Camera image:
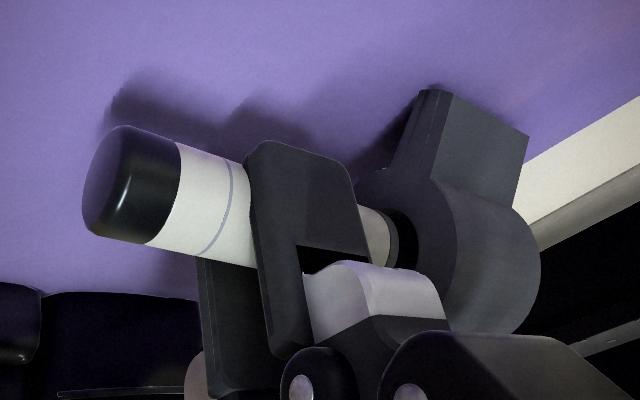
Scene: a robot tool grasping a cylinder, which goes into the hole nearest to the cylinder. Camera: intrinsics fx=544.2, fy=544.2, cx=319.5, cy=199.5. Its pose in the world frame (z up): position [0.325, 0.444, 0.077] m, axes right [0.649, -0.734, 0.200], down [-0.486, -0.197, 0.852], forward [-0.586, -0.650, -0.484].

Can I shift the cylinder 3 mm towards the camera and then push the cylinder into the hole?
Not yet. Swing the cylinder's rear end 3° down in the image and 3° towards the camera, pivoting on its leading end. Then make that move, and slide it straight in.
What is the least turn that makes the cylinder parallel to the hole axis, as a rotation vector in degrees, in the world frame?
[4, 0, -1]
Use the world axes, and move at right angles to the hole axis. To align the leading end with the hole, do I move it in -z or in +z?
+z
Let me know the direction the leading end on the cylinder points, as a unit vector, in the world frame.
[0.01, -1.00, 0.07]
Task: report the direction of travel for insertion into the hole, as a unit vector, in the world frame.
[0.00, -1.00, 0.00]
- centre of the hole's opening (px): [382, 252]
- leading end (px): [369, 250]
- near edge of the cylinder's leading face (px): [399, 256]
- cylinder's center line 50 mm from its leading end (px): [161, 193]
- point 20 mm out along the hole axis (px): [315, 238]
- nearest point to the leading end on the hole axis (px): [378, 251]
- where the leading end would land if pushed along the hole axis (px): [373, 251]
